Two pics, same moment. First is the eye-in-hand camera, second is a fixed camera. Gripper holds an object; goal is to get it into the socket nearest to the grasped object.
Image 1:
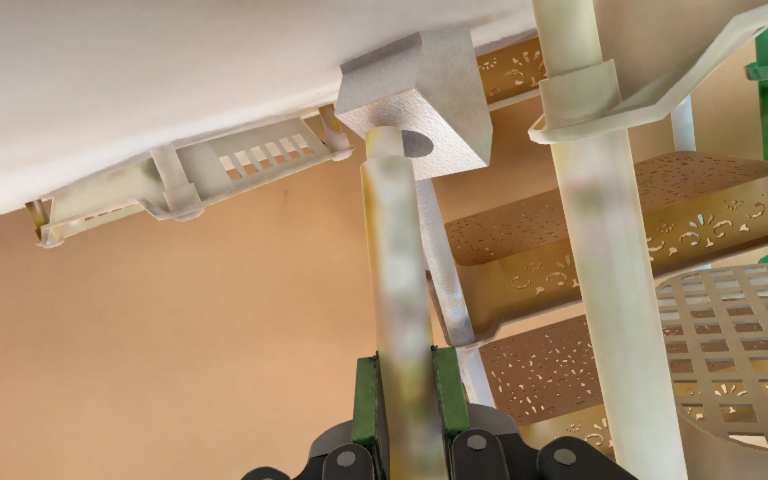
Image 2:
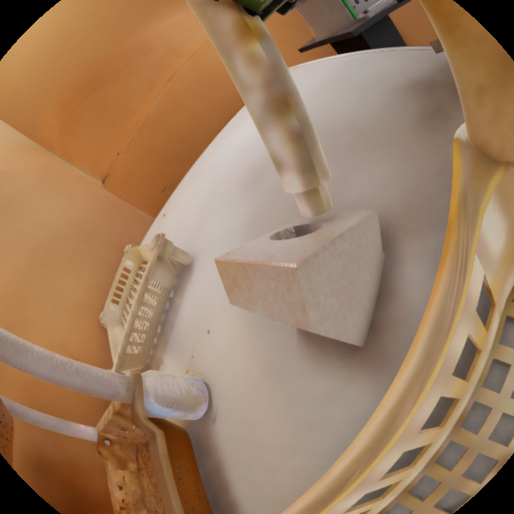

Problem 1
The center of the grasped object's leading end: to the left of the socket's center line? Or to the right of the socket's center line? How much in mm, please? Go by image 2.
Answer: Right, 9.9 mm

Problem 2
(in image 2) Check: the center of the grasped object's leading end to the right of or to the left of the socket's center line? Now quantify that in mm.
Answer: Right, 9.9 mm

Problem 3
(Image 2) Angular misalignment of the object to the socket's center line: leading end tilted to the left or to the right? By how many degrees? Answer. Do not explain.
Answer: Right, 6 deg

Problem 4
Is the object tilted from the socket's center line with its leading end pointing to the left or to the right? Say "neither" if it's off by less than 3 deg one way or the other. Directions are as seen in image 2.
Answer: Right

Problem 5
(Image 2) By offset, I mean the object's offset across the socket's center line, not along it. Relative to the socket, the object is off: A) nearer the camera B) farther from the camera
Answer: B

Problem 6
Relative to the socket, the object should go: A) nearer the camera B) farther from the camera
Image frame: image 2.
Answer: A

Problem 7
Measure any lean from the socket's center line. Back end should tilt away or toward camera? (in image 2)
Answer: away

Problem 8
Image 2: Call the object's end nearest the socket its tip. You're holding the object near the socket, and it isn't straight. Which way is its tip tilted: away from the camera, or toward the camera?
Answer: away

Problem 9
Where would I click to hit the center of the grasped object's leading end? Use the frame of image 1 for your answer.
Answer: [383, 133]

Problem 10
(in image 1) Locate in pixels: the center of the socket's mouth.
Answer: [408, 144]

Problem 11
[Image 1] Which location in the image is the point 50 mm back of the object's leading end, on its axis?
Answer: [397, 269]

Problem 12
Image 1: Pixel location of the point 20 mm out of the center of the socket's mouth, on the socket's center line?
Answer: [401, 190]

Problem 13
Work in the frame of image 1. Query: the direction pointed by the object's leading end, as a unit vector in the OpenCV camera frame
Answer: [-0.10, -0.98, 0.17]

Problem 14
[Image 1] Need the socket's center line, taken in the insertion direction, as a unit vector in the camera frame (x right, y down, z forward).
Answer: [0.16, -0.93, 0.34]

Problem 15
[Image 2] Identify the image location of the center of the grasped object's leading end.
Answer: [316, 208]

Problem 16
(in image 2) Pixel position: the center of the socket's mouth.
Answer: [295, 231]

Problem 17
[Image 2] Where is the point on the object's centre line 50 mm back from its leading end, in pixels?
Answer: [268, 89]

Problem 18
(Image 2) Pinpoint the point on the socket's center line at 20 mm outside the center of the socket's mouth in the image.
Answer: [281, 177]

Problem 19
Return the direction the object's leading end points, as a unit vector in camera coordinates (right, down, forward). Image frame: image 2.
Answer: [0.41, 0.77, 0.50]

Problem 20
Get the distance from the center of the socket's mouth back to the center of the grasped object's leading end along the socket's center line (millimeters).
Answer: 4.6 mm

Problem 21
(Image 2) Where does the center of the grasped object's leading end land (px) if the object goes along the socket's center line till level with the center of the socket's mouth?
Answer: [319, 219]

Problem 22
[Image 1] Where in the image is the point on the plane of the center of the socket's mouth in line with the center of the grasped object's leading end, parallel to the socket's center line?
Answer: [385, 122]
